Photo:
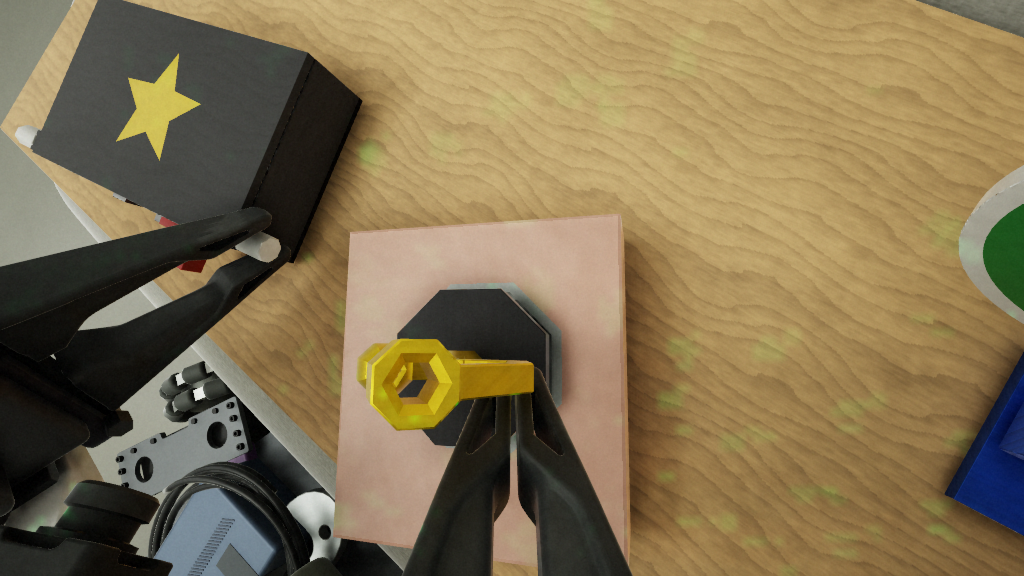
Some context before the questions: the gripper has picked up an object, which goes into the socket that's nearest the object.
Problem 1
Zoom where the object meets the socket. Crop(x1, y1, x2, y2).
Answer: crop(180, 20, 690, 530)
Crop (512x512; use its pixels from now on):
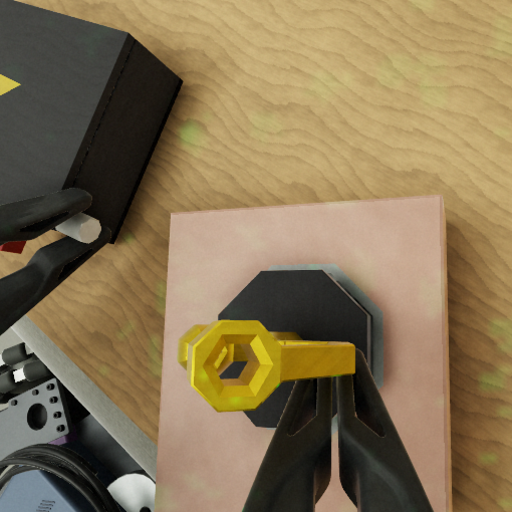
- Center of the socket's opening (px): [301, 346]
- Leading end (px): [298, 346]
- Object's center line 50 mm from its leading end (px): [233, 353]
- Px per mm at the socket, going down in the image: 3.1
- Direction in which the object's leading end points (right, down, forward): [0.19, 0.14, 0.97]
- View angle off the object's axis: 15.6°
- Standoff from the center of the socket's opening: 3 mm
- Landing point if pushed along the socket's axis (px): [301, 346]

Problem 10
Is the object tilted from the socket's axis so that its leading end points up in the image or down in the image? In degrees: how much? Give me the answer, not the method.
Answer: Down, 0.2°

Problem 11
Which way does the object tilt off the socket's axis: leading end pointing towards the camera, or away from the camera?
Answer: Away

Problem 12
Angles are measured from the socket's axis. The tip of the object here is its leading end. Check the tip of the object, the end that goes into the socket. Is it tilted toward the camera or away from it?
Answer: Away from it
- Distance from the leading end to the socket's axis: 0 mm
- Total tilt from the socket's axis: 4.7°
